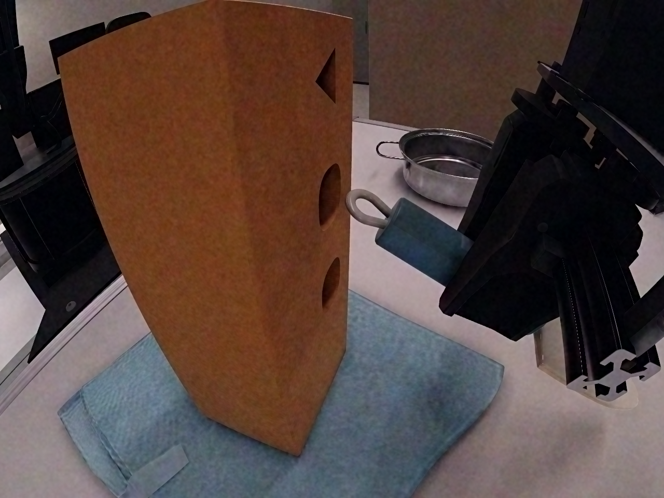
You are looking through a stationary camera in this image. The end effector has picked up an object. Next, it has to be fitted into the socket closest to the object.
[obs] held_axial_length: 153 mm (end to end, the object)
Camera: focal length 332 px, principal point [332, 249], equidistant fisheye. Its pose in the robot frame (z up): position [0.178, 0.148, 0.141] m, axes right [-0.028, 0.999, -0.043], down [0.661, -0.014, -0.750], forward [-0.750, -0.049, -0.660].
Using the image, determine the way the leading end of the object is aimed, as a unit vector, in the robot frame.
[-0.29, -0.85, 0.44]
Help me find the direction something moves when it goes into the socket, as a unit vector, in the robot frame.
[-0.31, -0.95, 0.00]
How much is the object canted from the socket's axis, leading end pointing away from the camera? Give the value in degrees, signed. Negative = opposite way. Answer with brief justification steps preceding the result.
If it were straight, the object would be seen about 74° from end-on
It's seen about 89° from end-on
Its back end leans 89 - 74 = 15° farther from the camera, so its leading end points closer to the camera
Answer: -15
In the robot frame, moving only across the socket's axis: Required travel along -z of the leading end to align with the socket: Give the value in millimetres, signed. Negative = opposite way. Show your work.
Move down in the image ≈ 1.2 mm, along [0.53, -0.17, -0.83]
Move farther from the camera ≈ -6.4 mm, along [-0.79, 0.26, -0.56]
z: 1.2 × -0.83 + -6.4 × -0.56 = 2.6 mm
Answer: -2.6
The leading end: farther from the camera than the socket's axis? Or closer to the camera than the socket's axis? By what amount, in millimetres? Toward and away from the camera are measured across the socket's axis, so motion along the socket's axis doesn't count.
6.4 mm farther
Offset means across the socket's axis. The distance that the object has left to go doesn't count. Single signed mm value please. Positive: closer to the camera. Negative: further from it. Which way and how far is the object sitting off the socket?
-6.4
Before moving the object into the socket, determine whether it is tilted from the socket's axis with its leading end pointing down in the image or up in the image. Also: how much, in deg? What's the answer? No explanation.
22° up
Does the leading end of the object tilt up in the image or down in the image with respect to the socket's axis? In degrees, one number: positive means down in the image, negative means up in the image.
-22
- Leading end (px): [346, 194]
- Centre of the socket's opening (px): [330, 196]
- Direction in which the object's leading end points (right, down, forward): [-0.86, -0.51, -0.04]
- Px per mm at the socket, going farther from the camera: 1.2
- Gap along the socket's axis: 2.2 mm
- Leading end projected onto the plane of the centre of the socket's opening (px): [338, 193]
